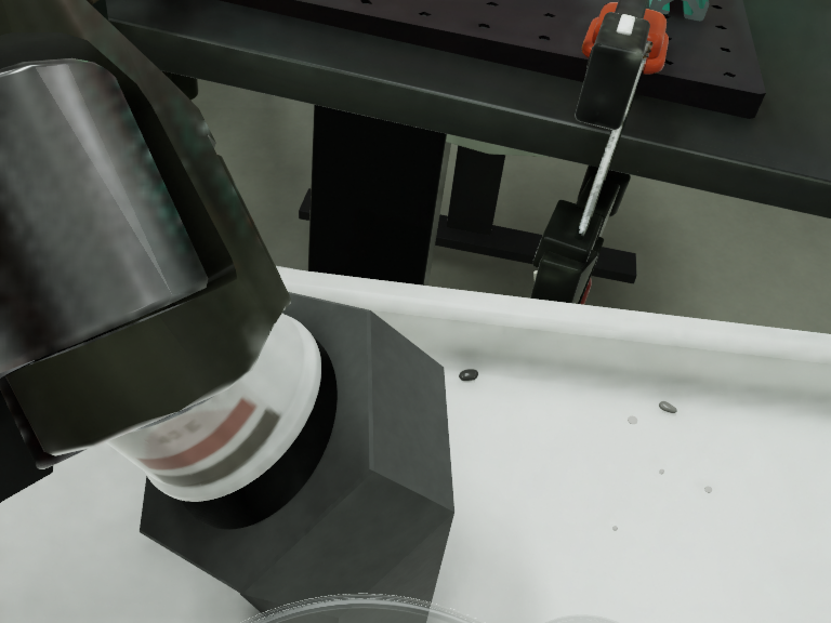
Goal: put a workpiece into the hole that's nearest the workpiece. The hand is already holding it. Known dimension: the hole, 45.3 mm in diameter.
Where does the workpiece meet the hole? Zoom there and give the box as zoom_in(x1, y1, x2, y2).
zoom_in(100, 160, 490, 550)
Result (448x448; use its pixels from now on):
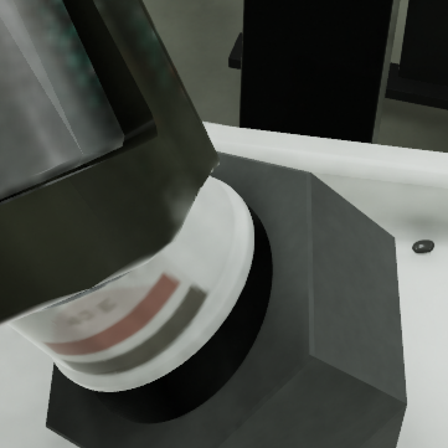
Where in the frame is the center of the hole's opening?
[173, 301]
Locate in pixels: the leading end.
[154, 282]
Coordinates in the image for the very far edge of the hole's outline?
[104, 266]
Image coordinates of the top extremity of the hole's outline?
[229, 194]
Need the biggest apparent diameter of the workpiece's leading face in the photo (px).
248
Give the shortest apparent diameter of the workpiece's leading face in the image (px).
150
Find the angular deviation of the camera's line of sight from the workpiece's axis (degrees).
52
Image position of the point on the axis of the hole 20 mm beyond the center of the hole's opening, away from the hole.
[95, 263]
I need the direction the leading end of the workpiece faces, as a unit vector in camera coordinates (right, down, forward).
[0.45, 0.59, 0.67]
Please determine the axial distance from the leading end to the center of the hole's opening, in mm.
3.9
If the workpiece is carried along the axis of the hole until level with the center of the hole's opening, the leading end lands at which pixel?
[168, 289]
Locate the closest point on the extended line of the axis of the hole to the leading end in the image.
[159, 294]
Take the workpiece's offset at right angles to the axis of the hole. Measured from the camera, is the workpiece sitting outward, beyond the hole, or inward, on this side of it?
Outward
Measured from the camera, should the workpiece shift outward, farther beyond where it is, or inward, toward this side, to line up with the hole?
Inward
